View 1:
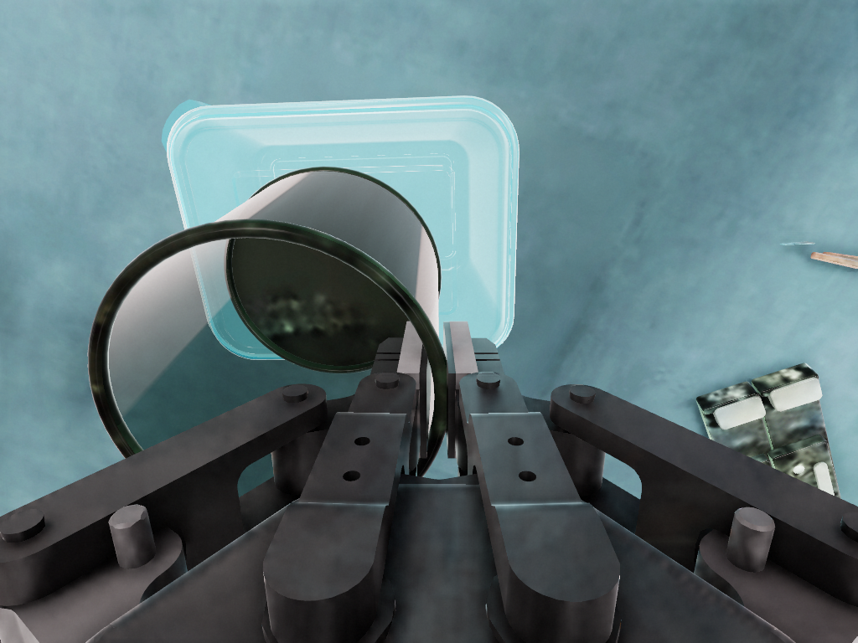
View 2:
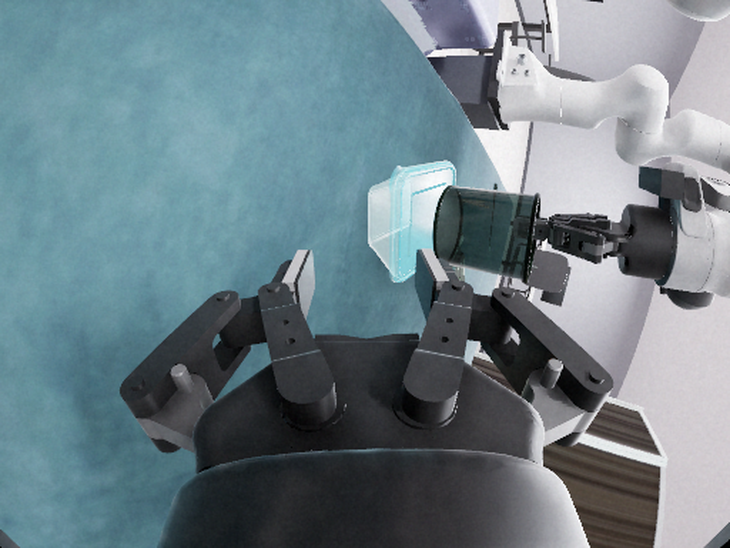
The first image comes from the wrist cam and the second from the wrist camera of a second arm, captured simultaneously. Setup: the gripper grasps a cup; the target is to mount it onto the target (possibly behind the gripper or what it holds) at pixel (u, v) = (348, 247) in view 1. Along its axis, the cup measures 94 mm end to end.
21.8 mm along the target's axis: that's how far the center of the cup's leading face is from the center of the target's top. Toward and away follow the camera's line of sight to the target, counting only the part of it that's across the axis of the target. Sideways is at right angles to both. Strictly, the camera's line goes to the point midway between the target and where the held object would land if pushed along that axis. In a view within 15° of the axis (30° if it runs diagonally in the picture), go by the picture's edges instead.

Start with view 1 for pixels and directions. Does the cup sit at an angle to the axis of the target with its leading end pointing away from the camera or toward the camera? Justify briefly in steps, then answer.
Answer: Leading end at (334,275)
50 mm back along its center line: (306,327)
If it were straight, that would be at (302,336)
The difference has a component of 9.6 px toward the camera
At about 2.68 px/mm, that's 9.6 / 2.68 = 3.6 mm
Its rear end leans asin(3.6 / 50) = 4° that way, so its leading end points away from the camera
Answer: Away
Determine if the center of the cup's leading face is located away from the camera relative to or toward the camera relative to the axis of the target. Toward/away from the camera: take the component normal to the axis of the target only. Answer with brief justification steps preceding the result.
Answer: View 1: leading end at (334,275), target at (348,247)
View 2: leading end at (447,225), target at (430,217)
Let g be the gap along the axis, d the offset away from view 1's camera, and s the offset to the right in view 1
s ≈ 0.1 mm
In view 1 it looks 12.6 mm out along the axis: 0.39 g + 0.92 d = 12.6
In view 2 it looks 19.5 mm out along the axis: 0.92 g - 0.1 d + 0.38 s = 19.5
Solving: g = 21.6 mm, d = 4.5 mm
Answer: Away
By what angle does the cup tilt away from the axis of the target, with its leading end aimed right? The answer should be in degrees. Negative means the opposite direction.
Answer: 0
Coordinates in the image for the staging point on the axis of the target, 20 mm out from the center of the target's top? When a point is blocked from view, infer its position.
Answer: (339,264)
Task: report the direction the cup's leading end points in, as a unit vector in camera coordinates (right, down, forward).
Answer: [0.02, -0.40, 0.92]
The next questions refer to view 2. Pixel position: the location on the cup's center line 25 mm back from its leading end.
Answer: (469,228)
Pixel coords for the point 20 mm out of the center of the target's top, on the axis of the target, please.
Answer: (447,220)
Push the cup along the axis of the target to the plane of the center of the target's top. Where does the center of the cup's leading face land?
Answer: (429,221)
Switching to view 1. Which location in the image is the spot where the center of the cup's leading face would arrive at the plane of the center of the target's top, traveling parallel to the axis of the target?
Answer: (344,256)
